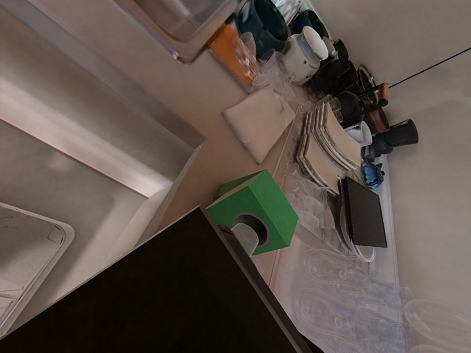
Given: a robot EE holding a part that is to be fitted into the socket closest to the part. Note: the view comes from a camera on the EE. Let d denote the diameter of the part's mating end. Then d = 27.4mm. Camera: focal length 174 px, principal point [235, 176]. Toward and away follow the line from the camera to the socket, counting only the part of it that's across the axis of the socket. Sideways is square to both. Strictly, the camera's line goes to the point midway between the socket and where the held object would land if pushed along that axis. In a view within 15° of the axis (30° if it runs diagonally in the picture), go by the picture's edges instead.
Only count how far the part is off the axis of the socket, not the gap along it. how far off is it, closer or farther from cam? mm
farther, 3.8 mm

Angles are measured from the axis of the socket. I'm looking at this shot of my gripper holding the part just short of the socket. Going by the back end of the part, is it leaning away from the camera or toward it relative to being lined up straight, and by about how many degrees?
Away from the camera, 8.8°
